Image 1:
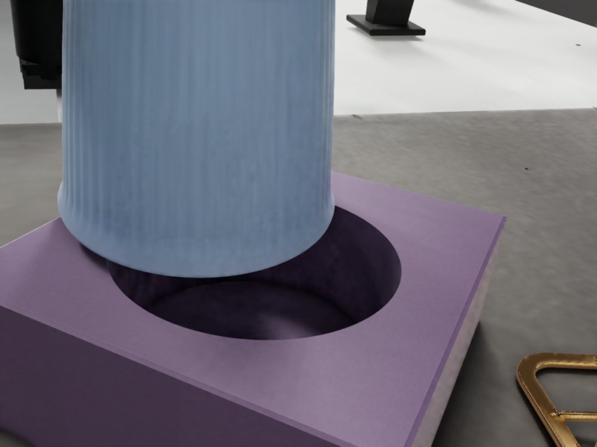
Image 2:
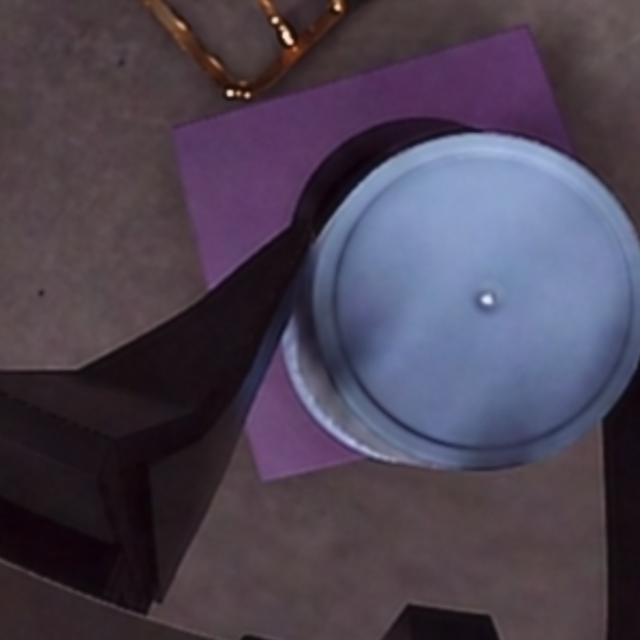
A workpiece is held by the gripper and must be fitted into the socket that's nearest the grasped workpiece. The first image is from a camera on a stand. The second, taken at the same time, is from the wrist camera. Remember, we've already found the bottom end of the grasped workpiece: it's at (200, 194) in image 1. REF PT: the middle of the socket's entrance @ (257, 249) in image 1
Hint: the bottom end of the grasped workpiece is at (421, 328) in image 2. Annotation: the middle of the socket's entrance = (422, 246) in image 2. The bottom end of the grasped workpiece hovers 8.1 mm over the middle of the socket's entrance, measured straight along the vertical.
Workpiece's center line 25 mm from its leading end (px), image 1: (201, 121)
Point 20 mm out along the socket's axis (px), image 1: (261, 188)
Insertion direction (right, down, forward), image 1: [-0.09, 0.88, 0.46]
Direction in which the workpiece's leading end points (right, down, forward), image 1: [-0.10, 0.83, 0.56]
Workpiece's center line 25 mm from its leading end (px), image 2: (430, 324)
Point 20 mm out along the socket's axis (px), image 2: (423, 241)
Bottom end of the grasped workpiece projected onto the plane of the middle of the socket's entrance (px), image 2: (421, 327)
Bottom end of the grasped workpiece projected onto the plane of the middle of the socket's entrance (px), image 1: (199, 217)
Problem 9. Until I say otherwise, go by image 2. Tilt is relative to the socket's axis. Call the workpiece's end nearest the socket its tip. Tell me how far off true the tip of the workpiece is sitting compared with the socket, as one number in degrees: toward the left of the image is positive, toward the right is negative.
5°
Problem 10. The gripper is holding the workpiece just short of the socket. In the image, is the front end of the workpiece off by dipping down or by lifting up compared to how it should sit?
down
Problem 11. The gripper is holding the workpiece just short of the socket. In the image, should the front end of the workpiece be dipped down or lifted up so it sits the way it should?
up
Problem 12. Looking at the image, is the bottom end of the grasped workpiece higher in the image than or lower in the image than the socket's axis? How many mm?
26.0 mm lower
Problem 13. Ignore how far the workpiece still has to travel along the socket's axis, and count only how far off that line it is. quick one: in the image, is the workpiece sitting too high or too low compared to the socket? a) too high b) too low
b
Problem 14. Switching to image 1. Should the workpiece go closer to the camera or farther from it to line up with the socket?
Closer
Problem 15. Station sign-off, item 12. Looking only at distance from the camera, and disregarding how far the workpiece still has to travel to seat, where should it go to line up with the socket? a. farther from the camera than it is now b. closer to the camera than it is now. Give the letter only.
b
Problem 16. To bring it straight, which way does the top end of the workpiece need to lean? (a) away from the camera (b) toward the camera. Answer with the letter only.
a
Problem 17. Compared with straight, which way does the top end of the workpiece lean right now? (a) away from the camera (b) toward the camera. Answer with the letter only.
b
